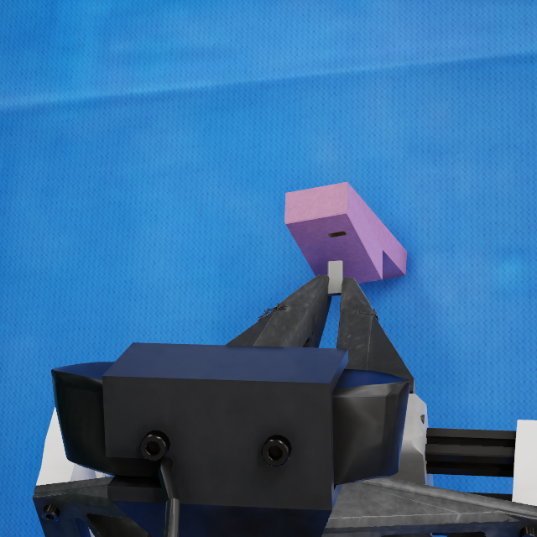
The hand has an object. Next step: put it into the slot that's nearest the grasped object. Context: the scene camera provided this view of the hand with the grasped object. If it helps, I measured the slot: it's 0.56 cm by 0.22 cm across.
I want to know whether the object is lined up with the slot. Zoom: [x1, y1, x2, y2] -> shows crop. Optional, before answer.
[290, 200, 400, 310]
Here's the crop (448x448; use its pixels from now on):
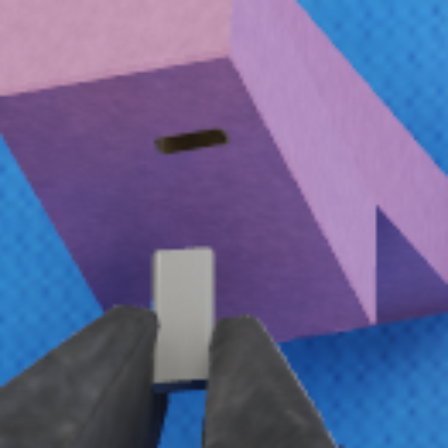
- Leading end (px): (183, 255)
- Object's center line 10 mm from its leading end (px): (182, 355)
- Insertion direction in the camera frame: [0.04, -0.82, 0.57]
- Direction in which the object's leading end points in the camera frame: [0.02, -0.82, 0.57]
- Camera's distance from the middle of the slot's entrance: 64.6 cm
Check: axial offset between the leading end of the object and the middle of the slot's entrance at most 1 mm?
No
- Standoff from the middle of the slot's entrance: 8 mm
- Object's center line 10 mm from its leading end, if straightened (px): (180, 355)
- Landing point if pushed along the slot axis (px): (184, 174)
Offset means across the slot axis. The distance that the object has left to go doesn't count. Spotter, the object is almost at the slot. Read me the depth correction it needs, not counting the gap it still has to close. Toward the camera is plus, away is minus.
+5 mm
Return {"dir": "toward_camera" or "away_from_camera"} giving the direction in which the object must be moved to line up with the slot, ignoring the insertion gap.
{"dir": "toward_camera"}
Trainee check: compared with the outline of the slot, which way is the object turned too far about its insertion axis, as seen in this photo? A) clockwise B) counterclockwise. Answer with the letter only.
A
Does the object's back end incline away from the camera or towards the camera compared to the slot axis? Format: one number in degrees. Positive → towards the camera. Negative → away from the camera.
0
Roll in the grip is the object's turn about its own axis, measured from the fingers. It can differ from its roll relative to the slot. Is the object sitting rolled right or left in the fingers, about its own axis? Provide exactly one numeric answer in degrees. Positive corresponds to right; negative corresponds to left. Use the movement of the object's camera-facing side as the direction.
-1
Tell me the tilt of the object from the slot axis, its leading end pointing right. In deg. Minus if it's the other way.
-1
